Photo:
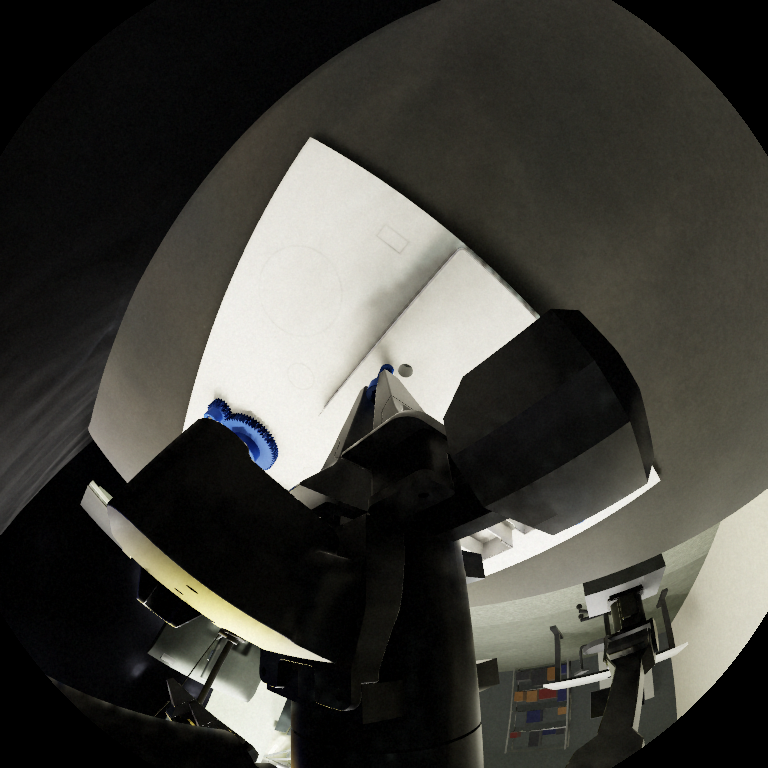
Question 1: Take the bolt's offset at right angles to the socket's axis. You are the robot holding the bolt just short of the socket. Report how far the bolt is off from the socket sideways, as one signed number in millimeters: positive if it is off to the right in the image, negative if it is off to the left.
-10.2 mm
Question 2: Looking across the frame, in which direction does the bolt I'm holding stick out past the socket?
To the left.
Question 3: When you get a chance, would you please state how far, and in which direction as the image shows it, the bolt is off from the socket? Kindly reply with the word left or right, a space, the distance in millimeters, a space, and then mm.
left 10.2 mm
